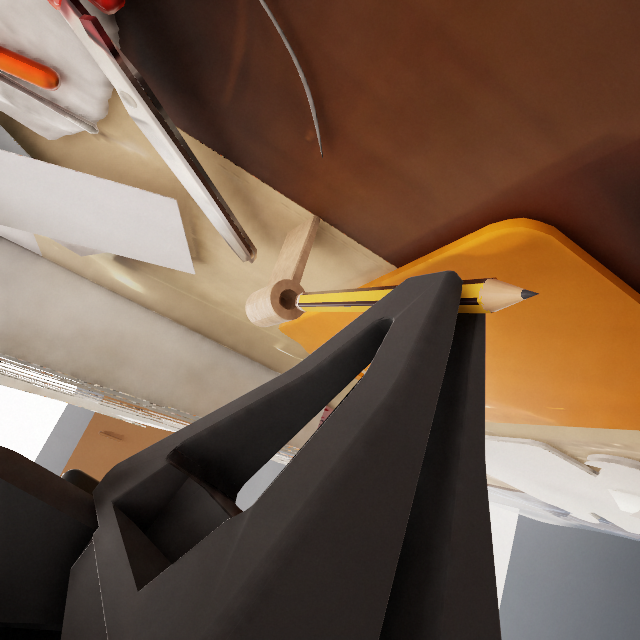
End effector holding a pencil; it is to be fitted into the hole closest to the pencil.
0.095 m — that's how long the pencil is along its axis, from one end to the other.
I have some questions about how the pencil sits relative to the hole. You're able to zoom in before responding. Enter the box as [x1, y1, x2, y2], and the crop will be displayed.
[260, 250, 360, 350]
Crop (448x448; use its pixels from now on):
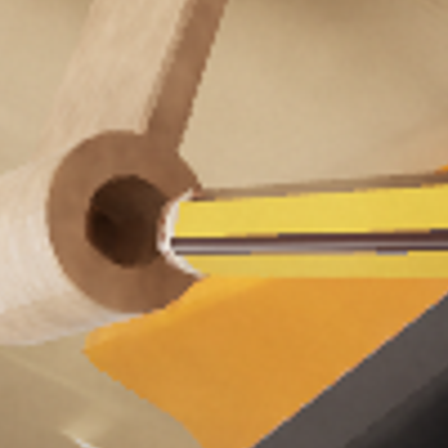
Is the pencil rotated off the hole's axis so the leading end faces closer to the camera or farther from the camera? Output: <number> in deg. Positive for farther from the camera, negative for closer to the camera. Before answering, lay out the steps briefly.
Leading end at [188, 232]
30 mm back along its center line: [379, 226]
If it were straight, that would be at [401, 163]
The difference has a component of 37.1 px closer to the camera
At about 12.28 px/mm, that's 37.1 / 12.28 = 3.0 mm
Its back end leans asin(3.0 / 30) = 6° that way, so its leading end points farther from the camera
=> 6
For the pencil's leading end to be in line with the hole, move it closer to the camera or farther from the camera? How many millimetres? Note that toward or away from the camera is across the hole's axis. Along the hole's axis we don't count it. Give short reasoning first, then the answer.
Leading end at [188, 232], hole at [130, 221]
Gap along the axis ≈ 8.6 mm
Pushed straight in, it lands at [140, 248]
Its miss has a component of 0.5 px farther from the camera
Scale that way ≈ 10.61 px/mm
Offset = 0.5 / 10.61 = 0.0 mm
=> 0.0 mm
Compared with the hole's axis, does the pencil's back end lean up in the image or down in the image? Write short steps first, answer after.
Leading end at [188, 232]
30 mm back along its center line: [379, 226]
If it were straight, that would be at [401, 163]
The difference has a component of 52.5 px down in the image
At about 15.05 px/mm, that's 52.5 / 15.05 = 3.5 mm
Its back end leans asin(3.5 / 30) = 7° that way, so its leading end points up in the image
=> down
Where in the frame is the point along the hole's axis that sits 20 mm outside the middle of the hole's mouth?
[250, 178]
